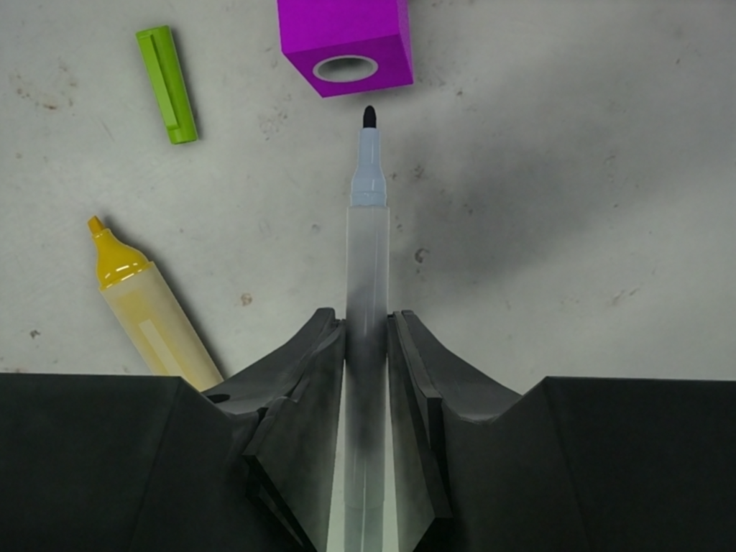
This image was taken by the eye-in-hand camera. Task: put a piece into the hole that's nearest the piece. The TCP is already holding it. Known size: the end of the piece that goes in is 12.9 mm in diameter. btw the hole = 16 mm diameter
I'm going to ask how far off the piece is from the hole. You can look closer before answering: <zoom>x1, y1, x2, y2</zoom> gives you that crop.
<zoom>230, 0, 490, 260</zoom>
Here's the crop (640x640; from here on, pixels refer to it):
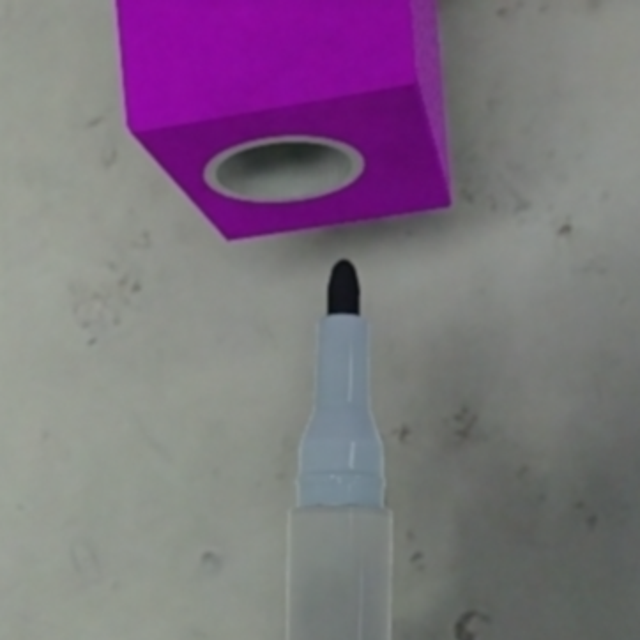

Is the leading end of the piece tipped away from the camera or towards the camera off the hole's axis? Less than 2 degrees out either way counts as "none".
none

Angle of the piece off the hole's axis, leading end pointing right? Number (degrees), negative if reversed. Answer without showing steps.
6

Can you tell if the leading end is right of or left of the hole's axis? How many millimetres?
right, 6.3 mm

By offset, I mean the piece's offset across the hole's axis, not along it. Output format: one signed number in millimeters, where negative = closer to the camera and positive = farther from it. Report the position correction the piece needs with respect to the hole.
-8.2

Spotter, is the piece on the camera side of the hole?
No

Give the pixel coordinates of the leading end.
(344, 259)

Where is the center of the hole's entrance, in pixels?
(284, 171)

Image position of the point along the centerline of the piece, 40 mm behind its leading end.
(339, 582)

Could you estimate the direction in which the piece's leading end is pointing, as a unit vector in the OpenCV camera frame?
[0.02, -1.00, -0.03]

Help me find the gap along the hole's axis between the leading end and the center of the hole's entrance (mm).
8.2 mm

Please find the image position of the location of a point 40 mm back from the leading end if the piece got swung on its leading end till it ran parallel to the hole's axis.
(370, 581)

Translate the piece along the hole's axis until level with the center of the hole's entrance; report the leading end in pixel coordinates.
(338, 192)

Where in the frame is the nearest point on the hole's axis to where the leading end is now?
(290, 241)
